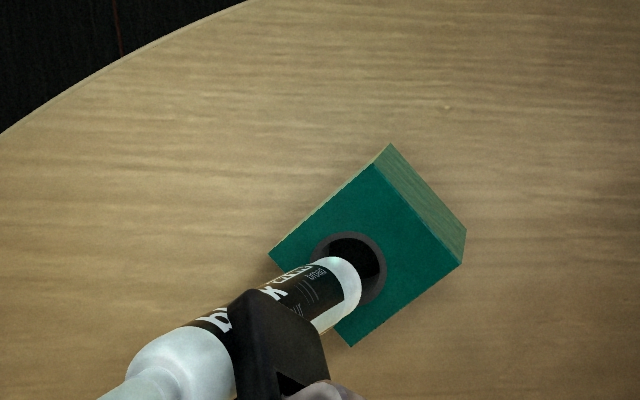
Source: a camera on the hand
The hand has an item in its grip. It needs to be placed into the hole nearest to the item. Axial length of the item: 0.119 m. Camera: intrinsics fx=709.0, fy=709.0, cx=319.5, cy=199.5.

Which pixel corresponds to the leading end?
[331, 286]
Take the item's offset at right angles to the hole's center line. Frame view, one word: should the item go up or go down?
up
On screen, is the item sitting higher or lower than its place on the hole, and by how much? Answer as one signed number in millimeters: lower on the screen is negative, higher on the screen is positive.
-2.2 mm
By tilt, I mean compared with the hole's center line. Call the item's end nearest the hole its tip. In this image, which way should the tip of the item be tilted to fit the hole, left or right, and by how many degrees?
Left, 5.6 degrees
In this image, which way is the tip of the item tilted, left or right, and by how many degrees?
Right, 5.6 degrees
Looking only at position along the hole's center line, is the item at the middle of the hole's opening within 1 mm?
No
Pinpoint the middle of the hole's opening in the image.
[346, 268]
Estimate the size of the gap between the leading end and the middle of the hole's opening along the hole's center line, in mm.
9.8 mm
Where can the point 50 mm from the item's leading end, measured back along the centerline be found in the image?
[262, 328]
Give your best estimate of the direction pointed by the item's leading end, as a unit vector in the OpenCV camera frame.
[0.33, -0.07, 0.94]
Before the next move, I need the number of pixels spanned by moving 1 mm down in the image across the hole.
3.1
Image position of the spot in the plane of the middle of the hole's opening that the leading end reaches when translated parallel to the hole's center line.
[338, 275]
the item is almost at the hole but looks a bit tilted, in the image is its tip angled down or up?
its tip is angled down.
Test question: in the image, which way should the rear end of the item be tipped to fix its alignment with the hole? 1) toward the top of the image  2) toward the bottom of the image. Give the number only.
2
